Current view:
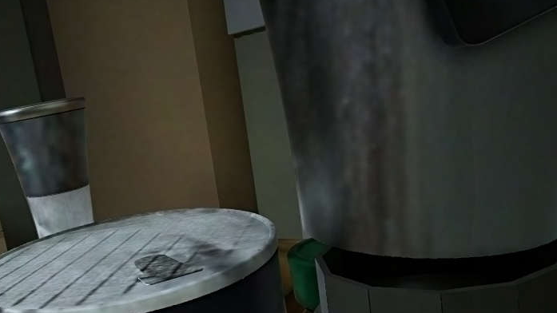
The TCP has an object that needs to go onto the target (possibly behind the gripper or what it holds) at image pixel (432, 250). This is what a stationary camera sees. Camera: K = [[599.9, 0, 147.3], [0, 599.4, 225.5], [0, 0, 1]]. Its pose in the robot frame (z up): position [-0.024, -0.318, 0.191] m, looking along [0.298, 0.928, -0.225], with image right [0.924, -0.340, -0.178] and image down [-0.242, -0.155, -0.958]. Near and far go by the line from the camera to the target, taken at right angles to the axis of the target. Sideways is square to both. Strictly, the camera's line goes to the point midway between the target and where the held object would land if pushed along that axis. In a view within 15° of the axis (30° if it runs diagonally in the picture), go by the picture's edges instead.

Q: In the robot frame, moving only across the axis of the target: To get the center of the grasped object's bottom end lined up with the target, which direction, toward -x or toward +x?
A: -x
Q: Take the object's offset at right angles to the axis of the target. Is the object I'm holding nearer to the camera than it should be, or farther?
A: It's farther than it should be.
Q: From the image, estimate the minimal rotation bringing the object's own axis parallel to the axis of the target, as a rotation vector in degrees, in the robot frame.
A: [-2, -4, 0]
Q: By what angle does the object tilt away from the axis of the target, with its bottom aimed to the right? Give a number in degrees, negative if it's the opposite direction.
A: -4
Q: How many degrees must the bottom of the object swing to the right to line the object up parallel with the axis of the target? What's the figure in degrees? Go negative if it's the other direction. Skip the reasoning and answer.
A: +4
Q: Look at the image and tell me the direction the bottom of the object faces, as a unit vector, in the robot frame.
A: [-0.06, 0.04, -1.00]
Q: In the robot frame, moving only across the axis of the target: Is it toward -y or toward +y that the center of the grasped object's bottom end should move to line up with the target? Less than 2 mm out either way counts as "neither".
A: -y
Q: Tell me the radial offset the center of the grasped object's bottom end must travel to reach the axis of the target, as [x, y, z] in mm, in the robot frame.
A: [-4.7, -6.6, 0.0]
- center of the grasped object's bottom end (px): (424, 222)
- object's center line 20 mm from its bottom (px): (424, 123)
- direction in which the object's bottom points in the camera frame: [0.11, 0.96, 0.24]
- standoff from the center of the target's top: 3.4 mm
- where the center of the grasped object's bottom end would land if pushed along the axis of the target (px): (425, 238)
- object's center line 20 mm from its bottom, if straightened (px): (416, 124)
